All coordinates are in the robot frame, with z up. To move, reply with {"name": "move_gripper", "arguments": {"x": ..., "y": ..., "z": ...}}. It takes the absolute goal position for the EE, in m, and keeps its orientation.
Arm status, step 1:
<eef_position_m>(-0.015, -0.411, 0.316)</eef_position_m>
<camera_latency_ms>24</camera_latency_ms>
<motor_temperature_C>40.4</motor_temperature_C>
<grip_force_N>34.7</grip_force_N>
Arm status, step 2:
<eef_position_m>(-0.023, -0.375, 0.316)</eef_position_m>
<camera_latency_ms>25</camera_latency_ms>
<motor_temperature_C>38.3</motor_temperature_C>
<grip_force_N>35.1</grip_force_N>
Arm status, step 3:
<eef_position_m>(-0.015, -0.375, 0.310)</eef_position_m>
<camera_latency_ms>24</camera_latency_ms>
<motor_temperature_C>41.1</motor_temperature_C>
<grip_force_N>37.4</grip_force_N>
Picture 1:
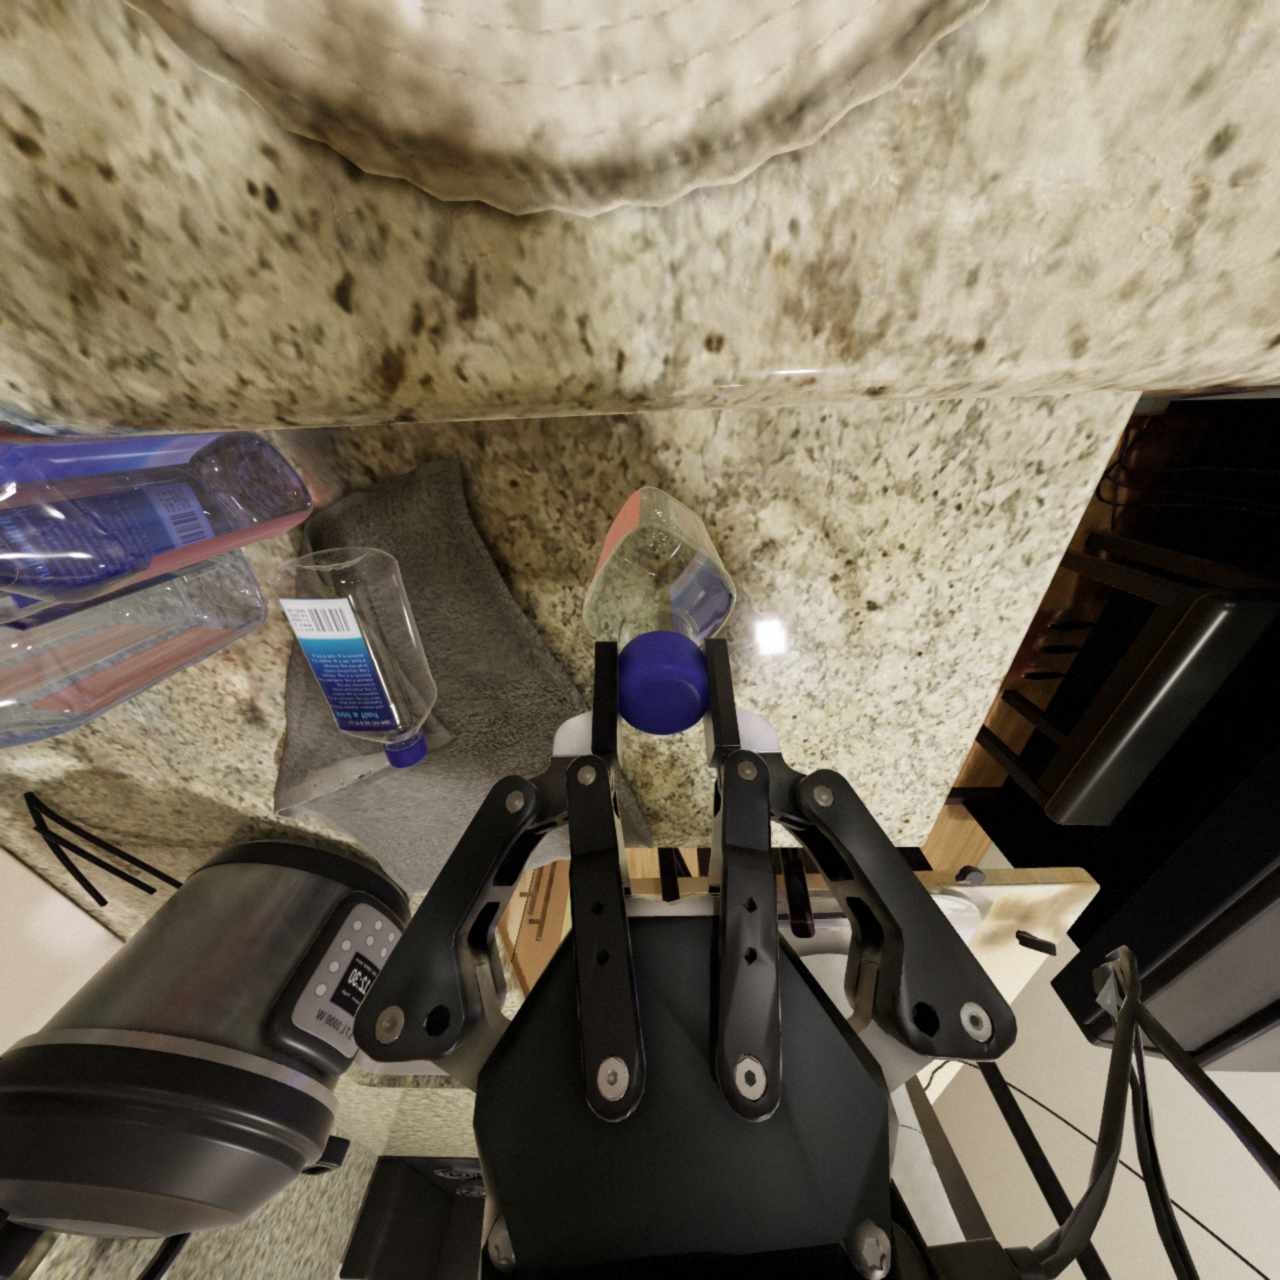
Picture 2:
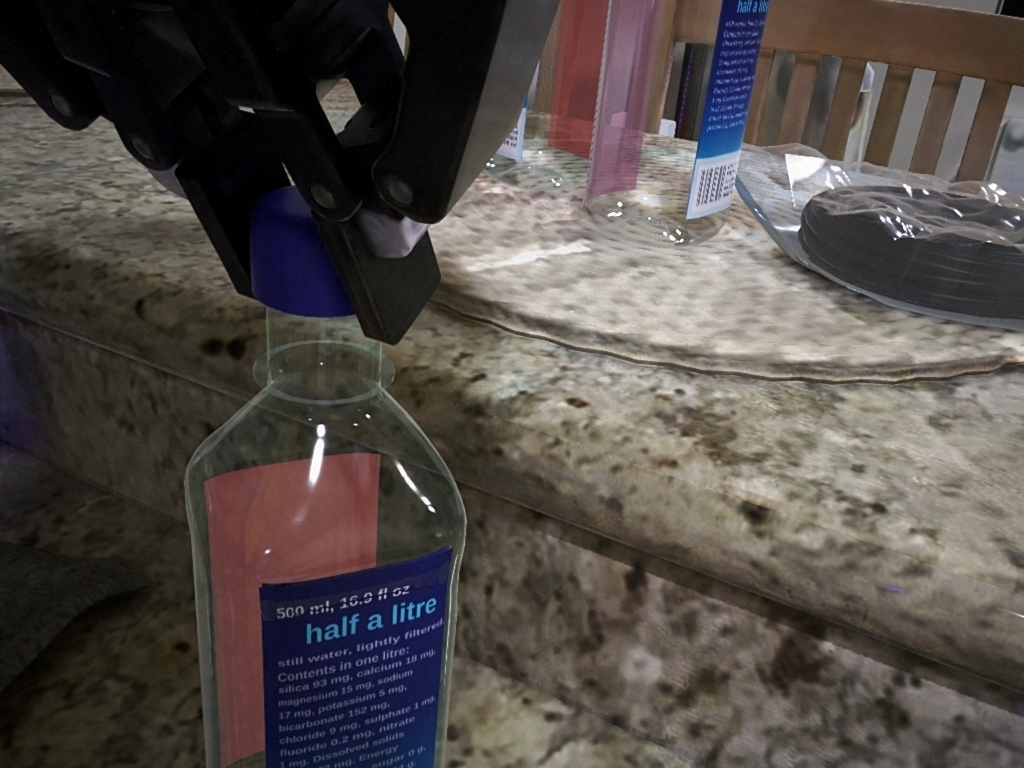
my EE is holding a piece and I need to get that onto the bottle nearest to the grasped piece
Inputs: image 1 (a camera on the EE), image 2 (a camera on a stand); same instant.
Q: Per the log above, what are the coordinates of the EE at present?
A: (-0.015, -0.375, 0.310)
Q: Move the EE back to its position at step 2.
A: {"name": "move_gripper", "arguments": {"x": -0.023, "y": -0.375, "z": 0.316}}
